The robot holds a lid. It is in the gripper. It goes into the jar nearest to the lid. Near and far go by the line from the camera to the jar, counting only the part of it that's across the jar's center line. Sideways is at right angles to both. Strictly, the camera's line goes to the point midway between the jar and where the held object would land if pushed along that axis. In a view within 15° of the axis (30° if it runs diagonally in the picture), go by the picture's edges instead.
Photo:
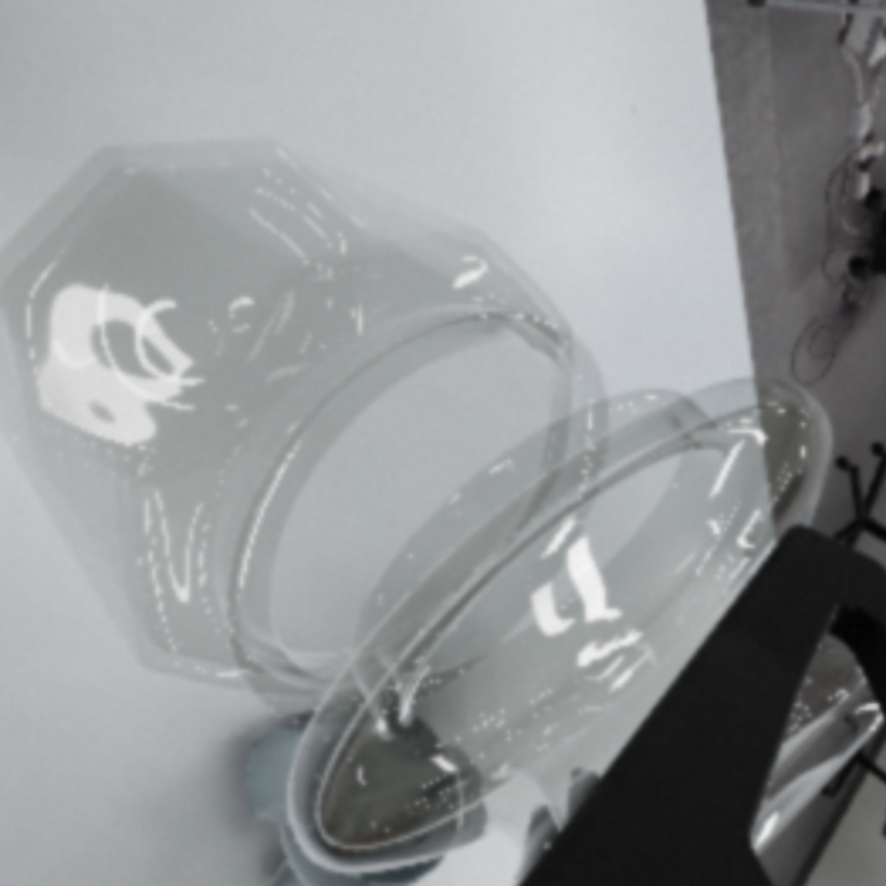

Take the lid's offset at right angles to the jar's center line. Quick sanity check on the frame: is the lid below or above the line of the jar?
Above
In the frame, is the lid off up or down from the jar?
up
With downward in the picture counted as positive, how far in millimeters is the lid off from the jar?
-6.7 mm
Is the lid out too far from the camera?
No
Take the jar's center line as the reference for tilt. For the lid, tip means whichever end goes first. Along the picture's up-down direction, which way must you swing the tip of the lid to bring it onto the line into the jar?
Downward
